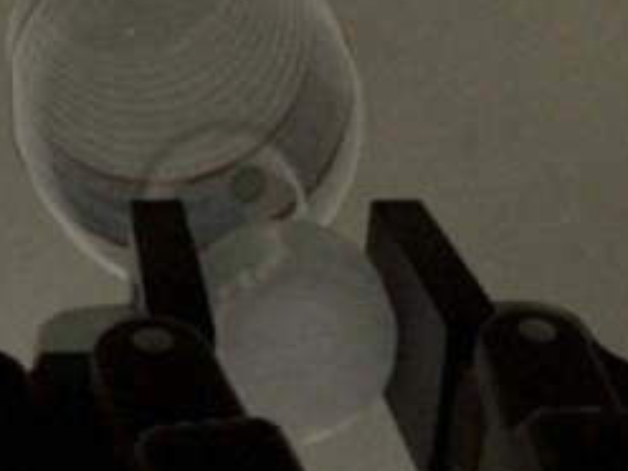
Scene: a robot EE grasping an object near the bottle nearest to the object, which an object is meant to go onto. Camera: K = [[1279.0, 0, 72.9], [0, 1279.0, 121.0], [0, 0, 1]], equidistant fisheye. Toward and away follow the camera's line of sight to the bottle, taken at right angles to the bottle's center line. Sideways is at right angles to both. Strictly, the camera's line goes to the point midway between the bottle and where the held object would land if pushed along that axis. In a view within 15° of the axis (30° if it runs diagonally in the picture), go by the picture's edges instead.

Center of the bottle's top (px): (233, 237)
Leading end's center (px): (277, 316)
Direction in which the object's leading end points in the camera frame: [-0.02, -0.34, 0.94]
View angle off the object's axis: 30°
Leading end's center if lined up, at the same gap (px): (252, 293)
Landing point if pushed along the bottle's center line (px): (256, 259)
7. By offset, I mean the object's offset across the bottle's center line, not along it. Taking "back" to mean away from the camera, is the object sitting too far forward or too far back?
too far back
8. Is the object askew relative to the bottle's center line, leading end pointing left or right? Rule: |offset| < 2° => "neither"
neither
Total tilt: 1°
